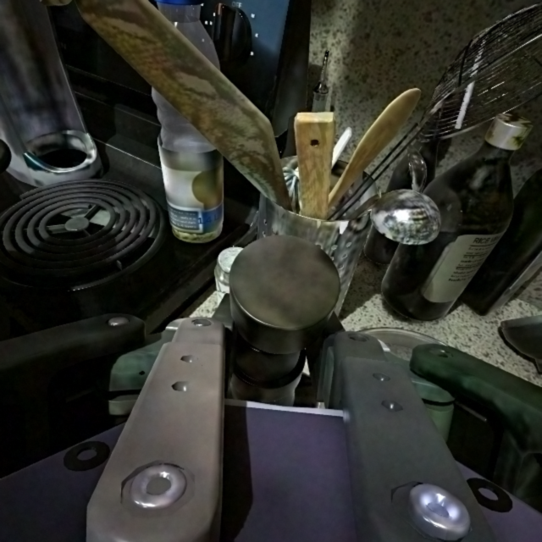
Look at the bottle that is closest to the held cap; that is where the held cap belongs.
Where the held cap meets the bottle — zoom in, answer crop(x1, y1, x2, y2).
crop(170, 220, 350, 400)
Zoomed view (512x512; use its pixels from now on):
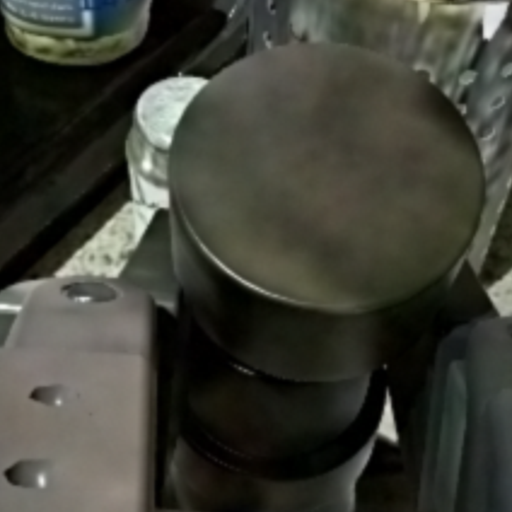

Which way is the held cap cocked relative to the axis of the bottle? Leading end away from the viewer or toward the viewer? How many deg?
11° away

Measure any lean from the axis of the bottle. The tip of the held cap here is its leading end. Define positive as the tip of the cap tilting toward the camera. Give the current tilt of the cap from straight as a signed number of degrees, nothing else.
-11

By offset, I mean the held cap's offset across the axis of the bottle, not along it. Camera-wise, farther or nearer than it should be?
Nearer

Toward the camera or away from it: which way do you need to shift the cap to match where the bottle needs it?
Away

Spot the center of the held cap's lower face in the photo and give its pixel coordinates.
(311, 255)

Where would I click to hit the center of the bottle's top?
(285, 292)

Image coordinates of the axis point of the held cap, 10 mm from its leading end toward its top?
(319, 210)

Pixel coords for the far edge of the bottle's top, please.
(298, 214)

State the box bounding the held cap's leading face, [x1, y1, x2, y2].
[175, 143, 445, 385]

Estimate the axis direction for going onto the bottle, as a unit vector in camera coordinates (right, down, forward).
[-0.08, 0.70, 0.71]

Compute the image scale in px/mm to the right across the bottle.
8.3

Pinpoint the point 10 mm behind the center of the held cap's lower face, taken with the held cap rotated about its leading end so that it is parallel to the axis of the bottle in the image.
(320, 195)

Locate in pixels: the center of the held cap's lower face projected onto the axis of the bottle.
(294, 233)

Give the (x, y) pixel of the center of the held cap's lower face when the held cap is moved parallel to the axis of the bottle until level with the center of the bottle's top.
(301, 313)

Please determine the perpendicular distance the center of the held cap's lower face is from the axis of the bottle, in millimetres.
3.5
